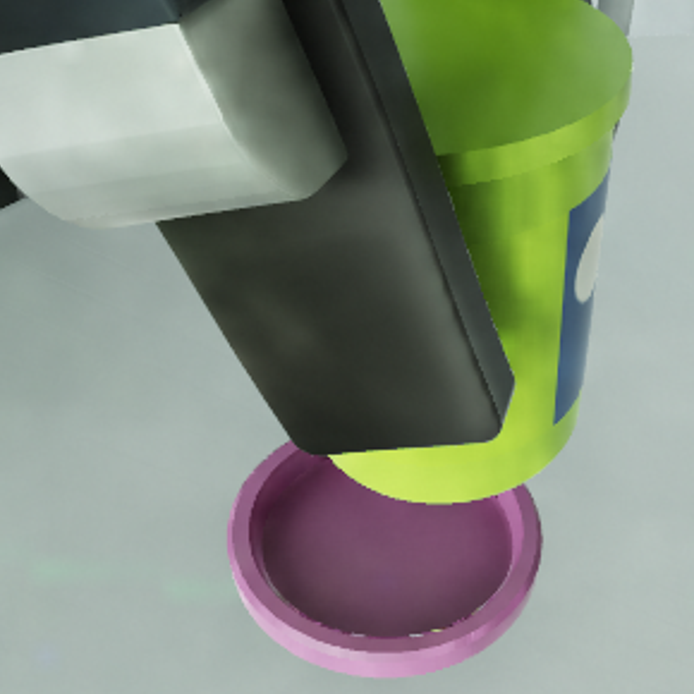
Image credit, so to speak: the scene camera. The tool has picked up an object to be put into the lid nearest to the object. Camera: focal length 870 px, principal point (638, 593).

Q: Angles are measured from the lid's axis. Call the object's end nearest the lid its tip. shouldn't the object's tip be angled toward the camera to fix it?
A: no
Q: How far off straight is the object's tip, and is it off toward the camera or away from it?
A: 3.0°, toward the camera
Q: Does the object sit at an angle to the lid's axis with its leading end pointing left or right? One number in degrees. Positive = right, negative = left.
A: +6.4
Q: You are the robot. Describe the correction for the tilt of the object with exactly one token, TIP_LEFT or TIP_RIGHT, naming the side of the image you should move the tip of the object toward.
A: TIP_LEFT
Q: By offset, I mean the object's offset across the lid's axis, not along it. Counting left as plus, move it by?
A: 9.4 mm
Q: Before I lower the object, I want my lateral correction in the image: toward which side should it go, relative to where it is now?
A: The left.
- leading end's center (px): (451, 411)
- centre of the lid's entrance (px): (388, 522)
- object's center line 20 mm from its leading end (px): (434, 280)
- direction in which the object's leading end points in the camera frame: [-0.07, 0.63, 0.77]
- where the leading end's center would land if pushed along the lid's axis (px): (449, 523)
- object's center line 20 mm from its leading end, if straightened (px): (453, 286)
